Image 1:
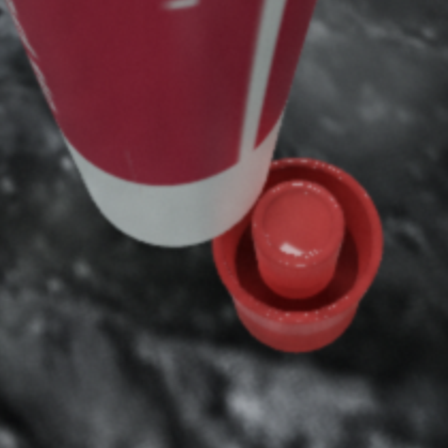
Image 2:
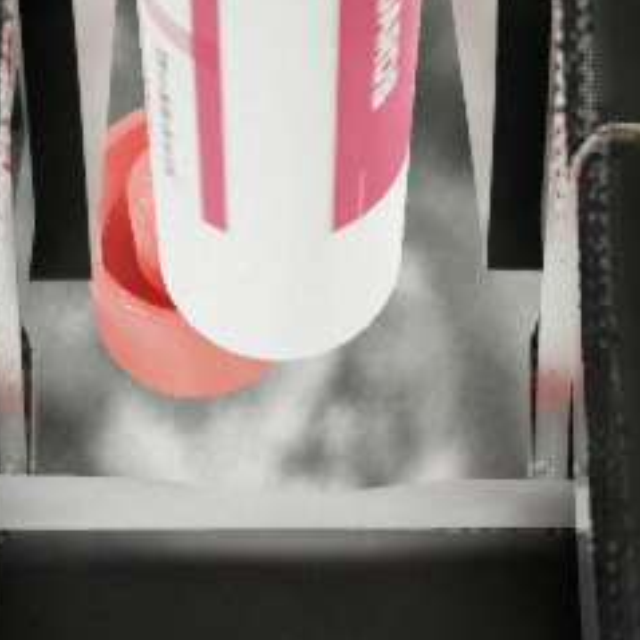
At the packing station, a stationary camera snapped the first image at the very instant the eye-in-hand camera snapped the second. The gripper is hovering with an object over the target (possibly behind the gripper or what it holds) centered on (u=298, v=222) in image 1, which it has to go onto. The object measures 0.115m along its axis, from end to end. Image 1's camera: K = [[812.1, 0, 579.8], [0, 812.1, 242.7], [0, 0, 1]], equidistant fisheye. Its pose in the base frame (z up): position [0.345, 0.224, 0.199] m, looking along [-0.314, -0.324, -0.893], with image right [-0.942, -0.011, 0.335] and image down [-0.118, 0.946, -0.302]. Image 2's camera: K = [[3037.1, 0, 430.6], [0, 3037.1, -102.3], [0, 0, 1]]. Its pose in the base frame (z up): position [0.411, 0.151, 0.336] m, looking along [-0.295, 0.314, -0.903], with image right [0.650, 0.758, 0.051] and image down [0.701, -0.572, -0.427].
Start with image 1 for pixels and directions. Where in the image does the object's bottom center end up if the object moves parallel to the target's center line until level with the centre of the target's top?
(190, 202)
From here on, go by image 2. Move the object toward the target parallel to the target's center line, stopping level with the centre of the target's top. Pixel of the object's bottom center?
(279, 305)
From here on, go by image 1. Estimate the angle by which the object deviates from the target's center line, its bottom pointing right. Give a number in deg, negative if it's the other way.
-4.5
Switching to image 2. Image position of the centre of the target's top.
(191, 187)
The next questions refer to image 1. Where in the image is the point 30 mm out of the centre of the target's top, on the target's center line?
(306, 77)
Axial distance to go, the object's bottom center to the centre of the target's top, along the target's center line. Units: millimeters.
12 mm
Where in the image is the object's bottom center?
(176, 153)
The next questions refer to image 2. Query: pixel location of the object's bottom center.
(280, 253)
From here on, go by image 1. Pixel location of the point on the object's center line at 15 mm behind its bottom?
(170, 85)
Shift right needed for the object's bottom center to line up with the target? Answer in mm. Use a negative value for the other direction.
+11
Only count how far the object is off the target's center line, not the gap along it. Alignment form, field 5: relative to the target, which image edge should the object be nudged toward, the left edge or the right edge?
Right edge
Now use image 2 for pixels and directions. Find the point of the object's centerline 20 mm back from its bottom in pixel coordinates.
(280, 117)
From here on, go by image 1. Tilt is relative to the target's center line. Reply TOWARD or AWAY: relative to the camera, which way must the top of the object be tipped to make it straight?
AWAY
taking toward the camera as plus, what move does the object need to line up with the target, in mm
+4 mm
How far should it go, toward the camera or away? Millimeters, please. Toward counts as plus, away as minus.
+4 mm
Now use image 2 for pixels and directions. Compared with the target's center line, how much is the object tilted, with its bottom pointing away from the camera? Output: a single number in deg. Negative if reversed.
-7.3
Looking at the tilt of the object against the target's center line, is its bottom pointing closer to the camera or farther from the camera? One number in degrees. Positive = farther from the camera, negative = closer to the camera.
-7.3
